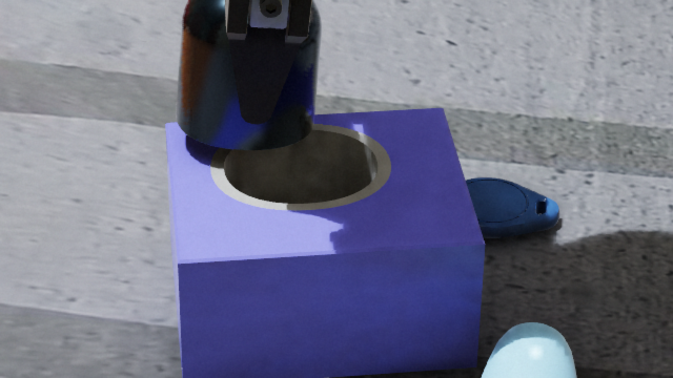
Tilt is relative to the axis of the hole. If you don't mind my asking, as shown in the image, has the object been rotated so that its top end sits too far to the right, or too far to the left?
Its top end sits 5° too far to the right.

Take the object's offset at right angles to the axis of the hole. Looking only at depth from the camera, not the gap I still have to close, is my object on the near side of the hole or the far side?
It's on the far side.

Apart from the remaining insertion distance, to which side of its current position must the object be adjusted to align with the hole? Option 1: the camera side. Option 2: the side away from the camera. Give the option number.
1

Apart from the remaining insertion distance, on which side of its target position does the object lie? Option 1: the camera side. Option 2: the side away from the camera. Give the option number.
2

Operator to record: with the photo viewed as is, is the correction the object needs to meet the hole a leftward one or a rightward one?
Rightward

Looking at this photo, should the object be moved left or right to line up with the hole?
It should be moved right.
